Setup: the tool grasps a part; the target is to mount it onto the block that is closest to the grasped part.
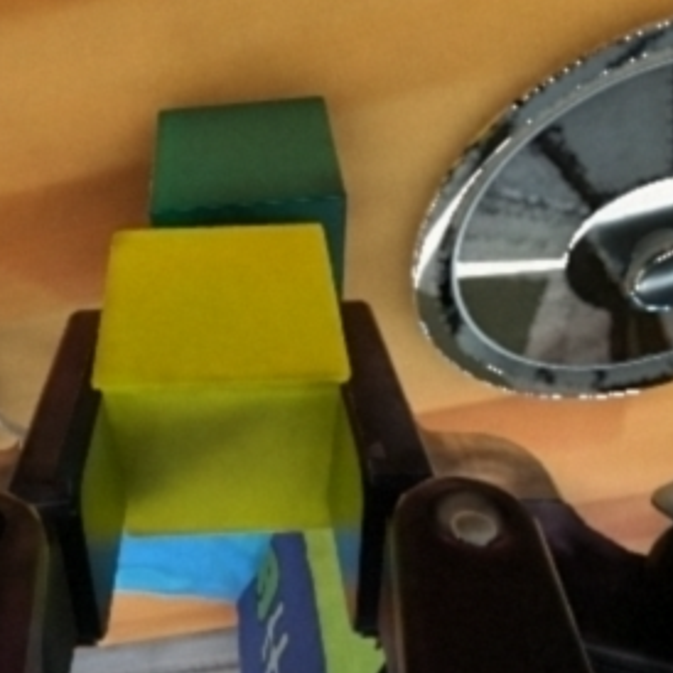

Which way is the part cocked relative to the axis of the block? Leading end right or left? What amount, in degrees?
0°

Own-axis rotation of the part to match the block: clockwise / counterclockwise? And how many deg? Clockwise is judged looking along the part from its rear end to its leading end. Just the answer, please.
3° counterclockwise

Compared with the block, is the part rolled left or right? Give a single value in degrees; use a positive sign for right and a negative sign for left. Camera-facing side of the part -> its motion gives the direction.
3

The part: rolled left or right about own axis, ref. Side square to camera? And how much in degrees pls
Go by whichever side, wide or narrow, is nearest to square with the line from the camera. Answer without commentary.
1° left

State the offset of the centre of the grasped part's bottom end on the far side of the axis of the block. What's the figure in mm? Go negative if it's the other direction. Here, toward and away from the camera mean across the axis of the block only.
-1

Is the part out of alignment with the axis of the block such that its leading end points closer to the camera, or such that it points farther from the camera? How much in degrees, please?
1° farther

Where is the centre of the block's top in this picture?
(252, 278)

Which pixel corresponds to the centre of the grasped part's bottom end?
(222, 308)

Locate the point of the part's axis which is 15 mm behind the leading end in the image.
(223, 383)

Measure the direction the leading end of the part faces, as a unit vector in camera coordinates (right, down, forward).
[-0.04, -0.68, 0.73]

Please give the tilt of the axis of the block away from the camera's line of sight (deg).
42

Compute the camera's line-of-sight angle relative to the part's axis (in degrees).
43

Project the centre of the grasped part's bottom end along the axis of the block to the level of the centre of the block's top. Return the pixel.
(221, 276)

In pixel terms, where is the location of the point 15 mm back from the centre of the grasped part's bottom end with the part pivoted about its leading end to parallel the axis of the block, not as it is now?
(224, 384)
